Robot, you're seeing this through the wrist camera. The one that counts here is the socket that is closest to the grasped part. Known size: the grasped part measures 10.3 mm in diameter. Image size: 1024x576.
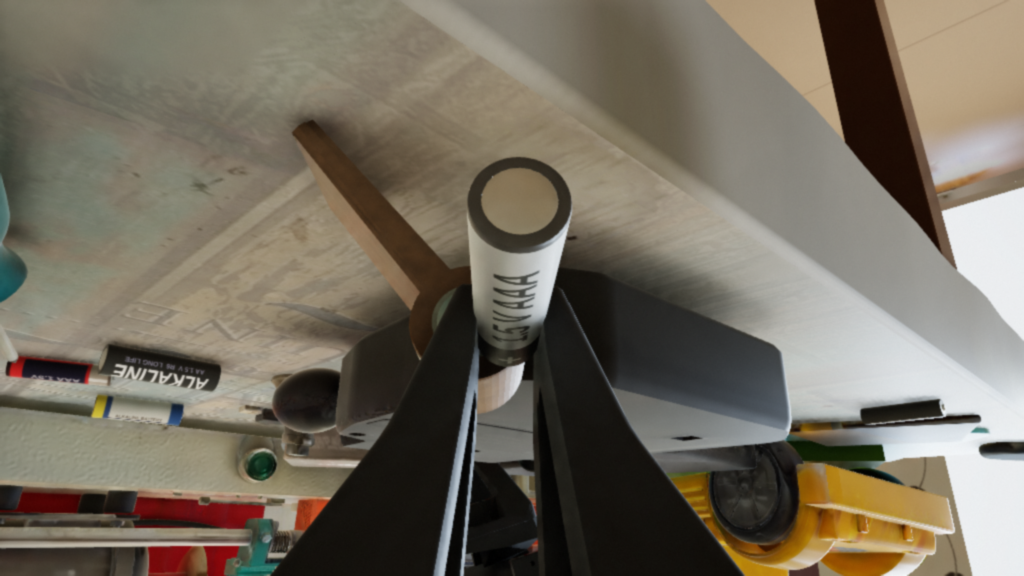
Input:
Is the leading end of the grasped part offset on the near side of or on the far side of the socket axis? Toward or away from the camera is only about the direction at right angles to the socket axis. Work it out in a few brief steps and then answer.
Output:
Leading end at [507, 339], socket at [470, 320]
Gap along the axis ≈ 6.3 mm
Pushed straight in, it lands at [506, 349]
Its miss has a component of 30.1 px to the near side
Scale that way ≈ 5.53 px/mm
Offset = 30.1 / 5.53 = 5.4 mm
=> Near side
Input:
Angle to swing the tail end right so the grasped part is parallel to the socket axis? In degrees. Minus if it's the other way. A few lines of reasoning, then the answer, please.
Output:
Leading end at [507, 339]
30 mm back along its center line: [514, 261]
If it were straight, that would be at [512, 264]
The difference has a component of 1.6 px right
At about 8.53 px/mm, that's 1.6 / 8.53 = 0.2 mm
Its tail end leans asin(0.2 / 30) = 0° that way
=> 0
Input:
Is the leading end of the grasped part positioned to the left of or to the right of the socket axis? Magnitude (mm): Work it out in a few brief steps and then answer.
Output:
Leading end at [507, 339], socket at [470, 320]
Gap along the axis ≈ 6.3 mm
Pushed straight in, it lands at [506, 349]
Its miss has a component of 35.6 px right
Scale that way ≈ 5.78 px/mm
Offset = 35.6 / 5.78 = 6.2 mm
=> Right, 6.2 mm
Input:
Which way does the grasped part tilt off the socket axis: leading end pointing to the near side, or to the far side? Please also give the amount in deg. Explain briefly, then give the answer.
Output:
If it were straight, the grasped part would be seen about 17° from end-on
It's seen about 18° from end-on
Its tail end leans 18 - 17 = 1° to the far side, so its leading end points to the near side
=> Near side, 1°
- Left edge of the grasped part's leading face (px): [476, 340]
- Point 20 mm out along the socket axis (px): [465, 276]
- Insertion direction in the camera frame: [-0.03, 0.37, 0.93]
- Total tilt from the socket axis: 1°
